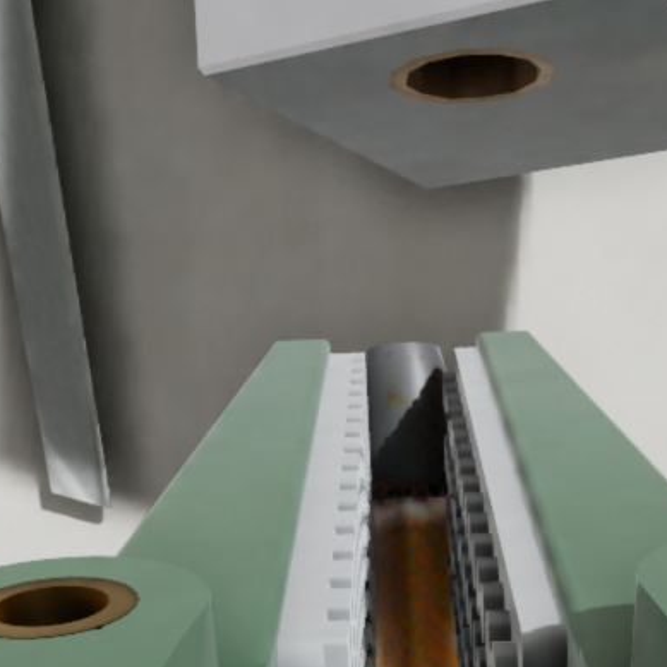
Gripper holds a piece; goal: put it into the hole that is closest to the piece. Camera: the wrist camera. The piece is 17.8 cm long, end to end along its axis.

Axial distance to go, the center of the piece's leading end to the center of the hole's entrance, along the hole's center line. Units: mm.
21 mm

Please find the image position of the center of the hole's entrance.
[472, 77]

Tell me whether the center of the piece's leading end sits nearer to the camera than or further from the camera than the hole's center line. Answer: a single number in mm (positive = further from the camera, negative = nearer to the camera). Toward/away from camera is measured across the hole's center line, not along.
2

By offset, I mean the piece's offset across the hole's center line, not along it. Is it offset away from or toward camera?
Away

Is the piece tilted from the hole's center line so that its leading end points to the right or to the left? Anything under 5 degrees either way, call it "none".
none

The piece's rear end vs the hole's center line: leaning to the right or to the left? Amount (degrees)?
1 degree right

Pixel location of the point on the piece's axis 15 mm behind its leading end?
[409, 522]

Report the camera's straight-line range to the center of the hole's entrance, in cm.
13.1 cm

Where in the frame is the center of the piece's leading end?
[402, 348]

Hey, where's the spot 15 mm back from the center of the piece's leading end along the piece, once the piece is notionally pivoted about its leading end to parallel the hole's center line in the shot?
[407, 522]

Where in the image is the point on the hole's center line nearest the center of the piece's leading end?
[476, 341]

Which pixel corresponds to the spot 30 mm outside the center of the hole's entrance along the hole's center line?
[478, 451]

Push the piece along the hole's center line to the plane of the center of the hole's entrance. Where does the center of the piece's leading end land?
[396, 89]

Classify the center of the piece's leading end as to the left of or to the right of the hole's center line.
Left

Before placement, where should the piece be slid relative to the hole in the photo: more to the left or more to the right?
It should be slid more to the right.

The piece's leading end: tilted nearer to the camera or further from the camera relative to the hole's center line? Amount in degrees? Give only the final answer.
1 degree further
